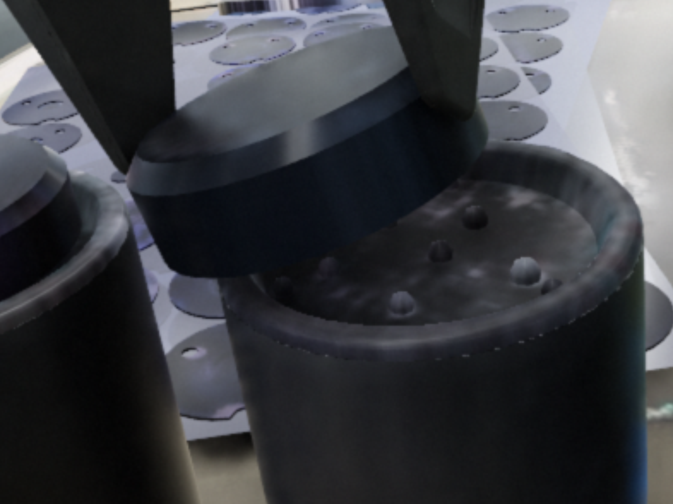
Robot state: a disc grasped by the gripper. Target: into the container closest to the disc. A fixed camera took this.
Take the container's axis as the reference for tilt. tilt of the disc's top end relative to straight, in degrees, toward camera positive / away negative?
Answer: -5°

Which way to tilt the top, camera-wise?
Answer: Toward the camera.

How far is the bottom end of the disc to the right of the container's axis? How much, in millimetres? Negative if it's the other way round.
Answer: -16.0

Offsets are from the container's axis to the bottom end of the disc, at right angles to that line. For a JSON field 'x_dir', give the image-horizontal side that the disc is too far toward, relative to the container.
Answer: left

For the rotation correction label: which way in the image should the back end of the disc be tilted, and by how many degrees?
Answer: Right, 13°

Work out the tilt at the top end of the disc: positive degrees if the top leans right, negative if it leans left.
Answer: -13°

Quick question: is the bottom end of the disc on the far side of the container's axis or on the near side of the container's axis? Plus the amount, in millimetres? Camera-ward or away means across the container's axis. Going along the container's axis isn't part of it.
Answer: far side, 2.0 mm

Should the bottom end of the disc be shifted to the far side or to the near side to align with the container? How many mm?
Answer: near side, 2.0 mm

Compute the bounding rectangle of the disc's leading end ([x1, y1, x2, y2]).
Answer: [164, 107, 488, 278]

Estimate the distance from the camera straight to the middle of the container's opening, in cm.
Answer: 17.6 cm

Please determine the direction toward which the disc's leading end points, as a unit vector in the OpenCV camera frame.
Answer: [0.36, 0.87, 0.33]

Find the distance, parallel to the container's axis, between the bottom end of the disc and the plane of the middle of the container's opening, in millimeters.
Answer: 8.7 mm

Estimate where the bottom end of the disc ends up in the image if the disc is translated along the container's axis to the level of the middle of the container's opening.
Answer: [330, 229]

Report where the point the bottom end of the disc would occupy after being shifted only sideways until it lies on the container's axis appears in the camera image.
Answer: [418, 175]
